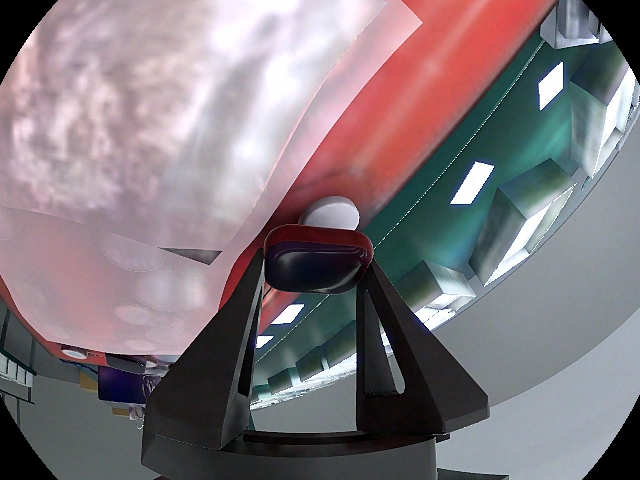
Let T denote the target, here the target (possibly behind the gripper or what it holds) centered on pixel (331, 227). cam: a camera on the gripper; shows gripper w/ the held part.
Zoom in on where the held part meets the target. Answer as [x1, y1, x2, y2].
[190, 140, 400, 350]
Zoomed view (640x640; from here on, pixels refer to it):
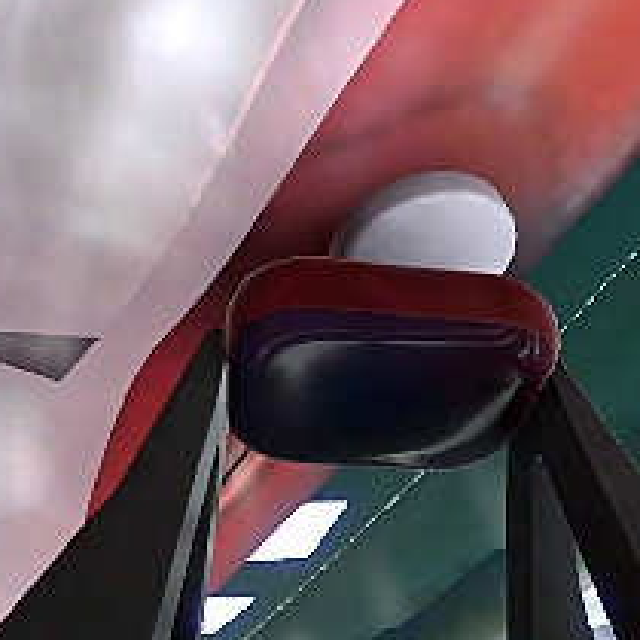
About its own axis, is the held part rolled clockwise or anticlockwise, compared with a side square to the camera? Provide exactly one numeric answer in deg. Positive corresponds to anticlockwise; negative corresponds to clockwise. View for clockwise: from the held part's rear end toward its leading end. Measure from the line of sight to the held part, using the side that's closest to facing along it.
-10
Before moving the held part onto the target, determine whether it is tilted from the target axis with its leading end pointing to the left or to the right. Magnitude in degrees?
right, 14°
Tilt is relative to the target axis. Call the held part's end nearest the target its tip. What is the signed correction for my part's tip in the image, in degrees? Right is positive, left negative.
-14°
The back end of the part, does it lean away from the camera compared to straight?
No
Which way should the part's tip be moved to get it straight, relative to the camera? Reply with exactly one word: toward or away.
toward
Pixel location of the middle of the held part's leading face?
[381, 342]
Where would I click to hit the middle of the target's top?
[430, 266]
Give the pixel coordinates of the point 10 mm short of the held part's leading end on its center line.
[383, 400]
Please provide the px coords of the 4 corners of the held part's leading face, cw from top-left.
[246, 241], [553, 271], [481, 414], [241, 398]
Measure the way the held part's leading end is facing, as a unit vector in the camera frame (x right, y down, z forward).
[-0.04, -0.77, 0.64]
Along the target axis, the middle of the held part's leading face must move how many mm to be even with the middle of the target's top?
12 mm
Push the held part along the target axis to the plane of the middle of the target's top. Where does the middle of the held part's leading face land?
[360, 283]
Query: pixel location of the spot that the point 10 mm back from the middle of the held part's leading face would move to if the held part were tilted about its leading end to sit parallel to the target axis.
[402, 398]
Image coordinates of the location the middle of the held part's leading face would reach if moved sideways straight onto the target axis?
[455, 322]
